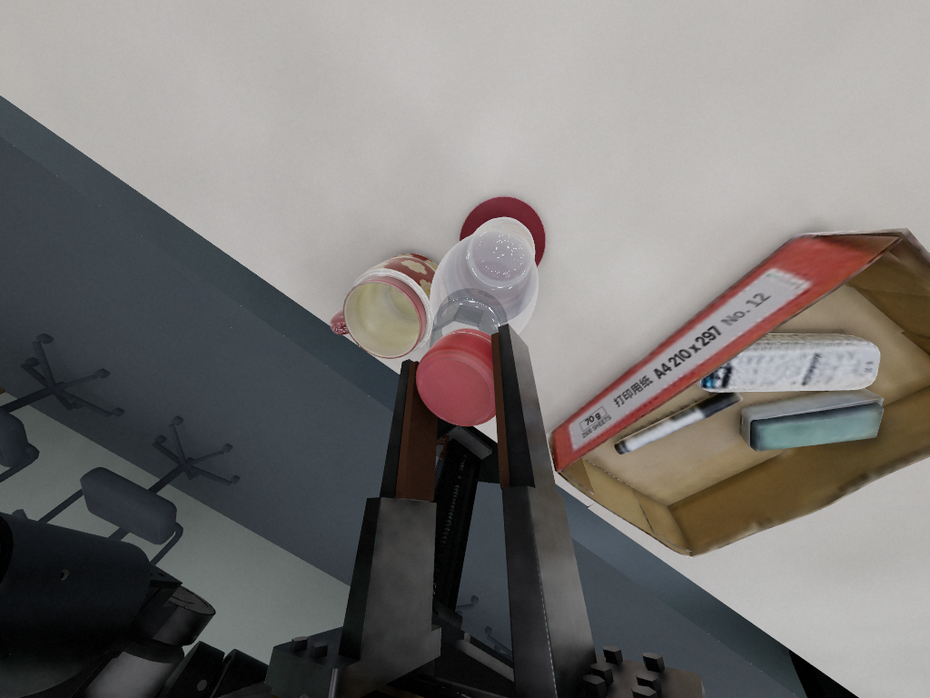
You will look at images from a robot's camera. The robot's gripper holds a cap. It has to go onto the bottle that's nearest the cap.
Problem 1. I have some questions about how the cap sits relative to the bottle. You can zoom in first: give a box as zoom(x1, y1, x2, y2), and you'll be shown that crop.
zoom(400, 260, 560, 420)
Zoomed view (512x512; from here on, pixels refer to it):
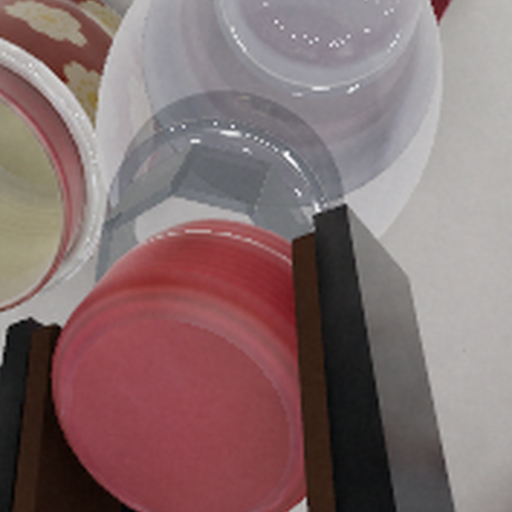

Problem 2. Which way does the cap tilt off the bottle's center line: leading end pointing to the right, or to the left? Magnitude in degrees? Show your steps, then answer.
Leading end at [228, 341]
10 mm back along its center line: [202, 383]
If it were straight, that would be at [213, 389]
The difference has a component of 12.4 px to the left
At about 9.02 px/mm, that's 12.4 / 9.02 = 1.4 mm
Its tail end leans asin(1.4 / 10) = 8° that way, so its leading end points to the right
So: Right, 8°

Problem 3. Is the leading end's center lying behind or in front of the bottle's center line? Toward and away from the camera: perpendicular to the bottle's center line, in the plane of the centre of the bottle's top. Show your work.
Leading end at [228, 341], bottle at [194, 286]
Gap along the axis ≈ 5.6 mm
Pushed straight on, it lands at [236, 318]
Its miss has a component of 14.7 px away from the viewer
Scale that way ≈ 6.86 px/mm
Offset = 14.7 / 6.86 = 2.1 mm
So: Behind

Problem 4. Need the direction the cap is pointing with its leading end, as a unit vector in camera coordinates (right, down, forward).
[0.31, -0.41, 0.85]
